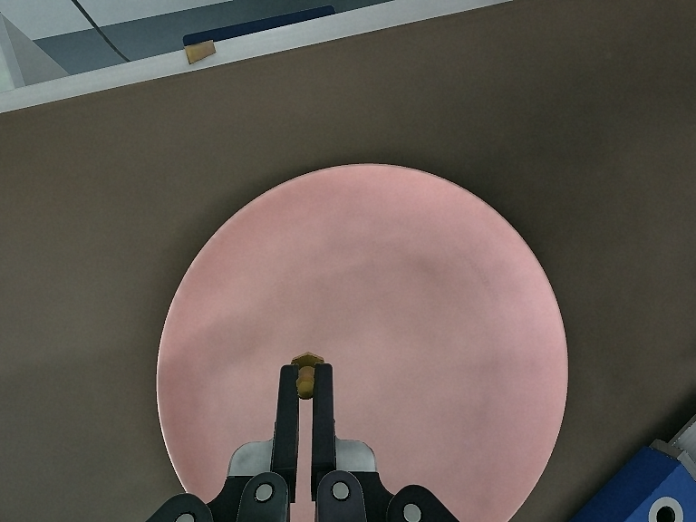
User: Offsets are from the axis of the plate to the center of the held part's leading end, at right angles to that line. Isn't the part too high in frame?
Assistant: Yes
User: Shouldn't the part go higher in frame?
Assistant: No
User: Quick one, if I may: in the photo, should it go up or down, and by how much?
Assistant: Down, 4.5 mm
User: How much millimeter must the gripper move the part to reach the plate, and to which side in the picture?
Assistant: 34.4 mm to the right
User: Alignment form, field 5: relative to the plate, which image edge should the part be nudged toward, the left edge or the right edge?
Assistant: Right edge
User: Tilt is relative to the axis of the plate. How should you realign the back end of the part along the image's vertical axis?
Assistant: Tilt it down
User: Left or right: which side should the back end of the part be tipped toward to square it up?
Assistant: Right
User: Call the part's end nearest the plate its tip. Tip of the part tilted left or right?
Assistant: Right
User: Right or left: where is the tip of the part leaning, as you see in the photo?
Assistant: right
